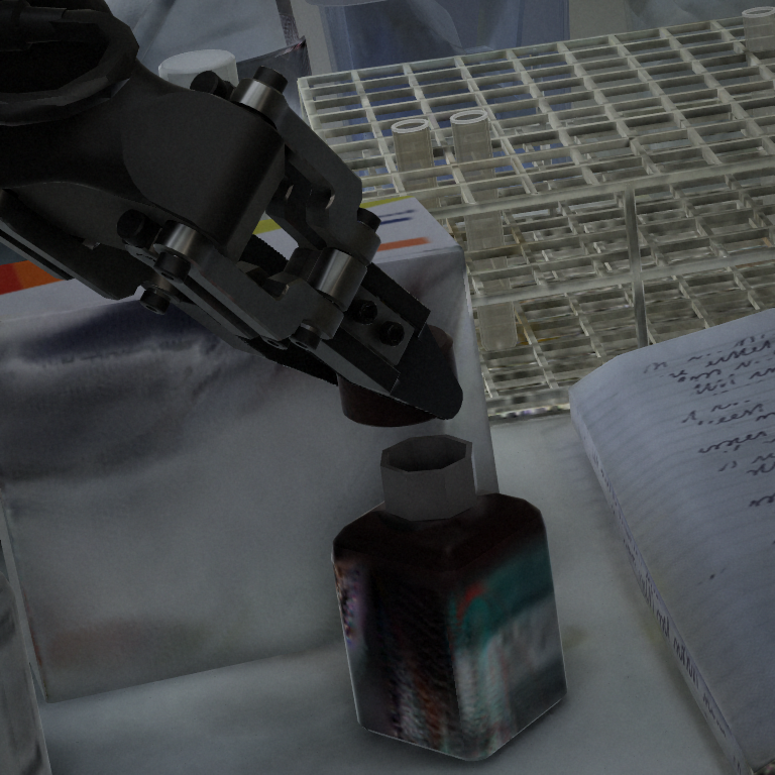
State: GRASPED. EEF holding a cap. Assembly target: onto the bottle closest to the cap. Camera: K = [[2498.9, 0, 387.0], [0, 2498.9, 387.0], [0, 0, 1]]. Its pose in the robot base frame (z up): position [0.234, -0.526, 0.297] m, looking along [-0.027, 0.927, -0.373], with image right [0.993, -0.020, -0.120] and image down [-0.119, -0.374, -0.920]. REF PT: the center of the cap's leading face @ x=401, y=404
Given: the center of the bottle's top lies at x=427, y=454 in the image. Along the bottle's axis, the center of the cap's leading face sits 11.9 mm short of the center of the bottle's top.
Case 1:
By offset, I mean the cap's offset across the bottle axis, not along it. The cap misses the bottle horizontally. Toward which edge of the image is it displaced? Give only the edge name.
left
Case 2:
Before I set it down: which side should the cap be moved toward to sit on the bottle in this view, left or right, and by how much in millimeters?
Right, 4.3 millimeters
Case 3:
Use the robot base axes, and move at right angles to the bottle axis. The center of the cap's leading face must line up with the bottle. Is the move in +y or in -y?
-y
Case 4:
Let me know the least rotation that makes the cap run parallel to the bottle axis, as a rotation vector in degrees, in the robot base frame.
[0, 0, 0]
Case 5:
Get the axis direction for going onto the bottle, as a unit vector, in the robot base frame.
[0.00, 0.00, -1.00]
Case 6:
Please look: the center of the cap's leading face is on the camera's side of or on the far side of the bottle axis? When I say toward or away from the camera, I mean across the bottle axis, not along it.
far side
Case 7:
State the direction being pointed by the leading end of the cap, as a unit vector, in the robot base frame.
[0.00, 0.00, -1.00]
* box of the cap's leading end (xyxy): [342, 380, 461, 428]
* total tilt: 0°
